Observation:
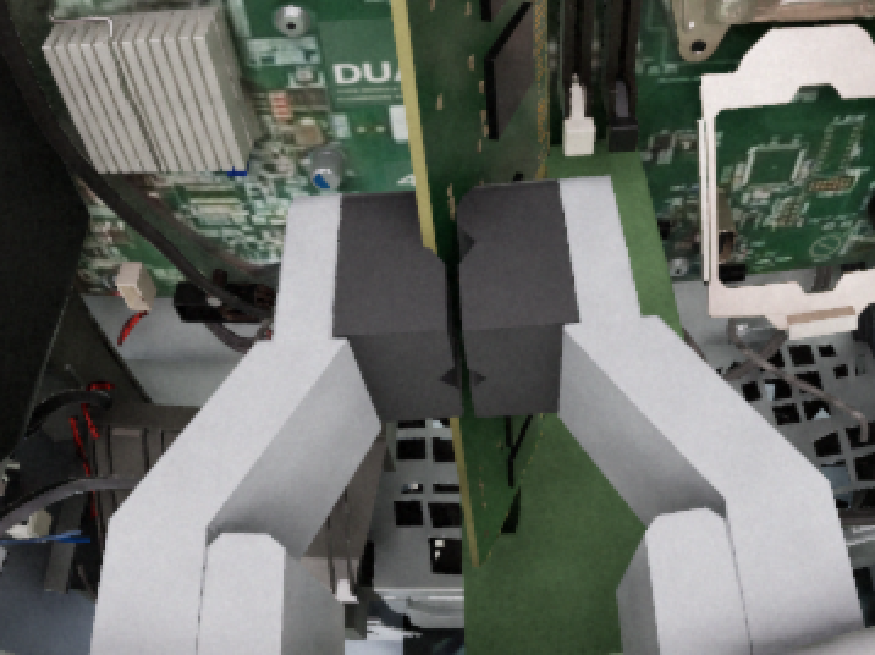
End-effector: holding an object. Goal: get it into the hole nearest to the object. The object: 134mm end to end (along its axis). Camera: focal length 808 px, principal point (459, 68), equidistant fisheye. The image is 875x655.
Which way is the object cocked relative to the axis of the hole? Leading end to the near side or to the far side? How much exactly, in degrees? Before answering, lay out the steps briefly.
Leading end at (511, 496)
50 mm back along its center line: (502, 311)
If it were straight, that would be at (511, 351)
The difference has a component of 41.2 px to the far side
At about 7.07 px/mm, that's 41.2 / 7.07 = 5.8 mm
Its back end leans asin(5.8 / 50) = 7° that way, so its leading end points to the near side
=> Near side, 7°

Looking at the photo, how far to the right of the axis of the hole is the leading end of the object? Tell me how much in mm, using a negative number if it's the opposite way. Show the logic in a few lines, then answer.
Leading end at (511, 496), hole at (503, 448)
Gap along the axis ≈ 13.5 mm
Pushed straight in, it lands at (511, 520)
Its miss has a component of 7.6 px right
Scale that way ≈ 5.4 px/mm
Offset = 7.6 / 5.4 = 1.4 mm
=> 1.4

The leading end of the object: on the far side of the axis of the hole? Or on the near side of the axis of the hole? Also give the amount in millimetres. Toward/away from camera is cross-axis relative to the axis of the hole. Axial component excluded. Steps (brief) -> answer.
Leading end at (511, 496), hole at (503, 448)
Gap along the axis ≈ 13.5 mm
Pushed straight in, it lands at (511, 520)
Its miss has a component of 72.0 px to the near side
Scale that way ≈ 4.83 px/mm
Offset = 72.0 / 4.83 = 14.9 mm
=> Near side, 14.9 mm

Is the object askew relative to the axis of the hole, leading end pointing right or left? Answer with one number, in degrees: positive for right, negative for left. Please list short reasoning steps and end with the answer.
Leading end at (511, 496)
50 mm back along its center line: (502, 311)
If it were straight, that would be at (511, 351)
The difference has a component of 8.1 px left
At about 8.45 px/mm, that's 8.1 / 8.45 = 1.0 mm
Its back end leans asin(1.0 / 50) = 1° that way, so its leading end points right
=> 1

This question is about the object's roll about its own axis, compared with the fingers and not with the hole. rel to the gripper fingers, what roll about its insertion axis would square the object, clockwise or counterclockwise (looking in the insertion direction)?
counterclockwise

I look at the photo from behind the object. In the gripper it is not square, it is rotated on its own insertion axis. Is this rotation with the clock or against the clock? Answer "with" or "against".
with

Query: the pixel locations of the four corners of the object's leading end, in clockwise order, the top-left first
(536, 430), (542, 432), (484, 566), (477, 564)

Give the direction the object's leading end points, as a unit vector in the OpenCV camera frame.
[0.07, 0.84, 0.54]

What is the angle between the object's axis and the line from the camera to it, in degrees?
27°
